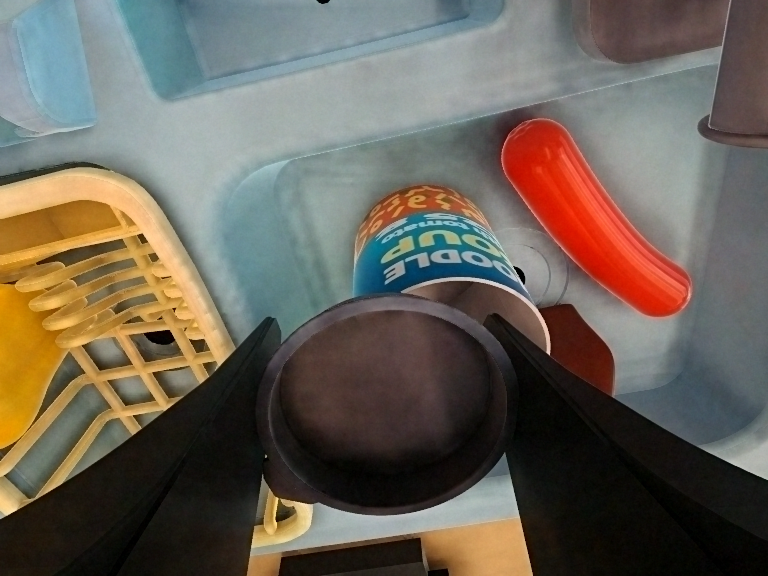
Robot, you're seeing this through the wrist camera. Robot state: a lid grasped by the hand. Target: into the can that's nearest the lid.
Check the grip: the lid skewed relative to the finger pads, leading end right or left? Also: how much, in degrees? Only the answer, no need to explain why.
0°
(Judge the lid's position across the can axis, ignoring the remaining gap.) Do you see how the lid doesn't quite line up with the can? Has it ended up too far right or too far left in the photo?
It's ended up too far left.
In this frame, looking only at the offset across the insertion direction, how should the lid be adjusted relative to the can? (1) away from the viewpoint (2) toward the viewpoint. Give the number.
1
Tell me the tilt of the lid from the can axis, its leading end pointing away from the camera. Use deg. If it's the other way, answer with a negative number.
9
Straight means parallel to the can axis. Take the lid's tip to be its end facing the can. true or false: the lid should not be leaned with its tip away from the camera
true
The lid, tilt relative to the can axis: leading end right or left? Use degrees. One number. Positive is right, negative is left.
-3
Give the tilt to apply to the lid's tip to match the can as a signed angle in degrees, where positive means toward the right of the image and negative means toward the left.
+3°
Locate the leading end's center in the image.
(386, 391)
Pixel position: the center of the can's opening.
(449, 363)
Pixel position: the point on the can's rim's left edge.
(354, 376)
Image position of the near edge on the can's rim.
(441, 280)
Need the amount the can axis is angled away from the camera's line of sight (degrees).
42°
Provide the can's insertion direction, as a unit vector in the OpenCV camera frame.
[-0.03, -0.52, 0.86]
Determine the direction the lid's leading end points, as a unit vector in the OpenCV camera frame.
[-0.05, -0.38, 0.92]
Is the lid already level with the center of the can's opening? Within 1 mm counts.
No
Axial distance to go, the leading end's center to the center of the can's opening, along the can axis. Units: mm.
15.0 mm
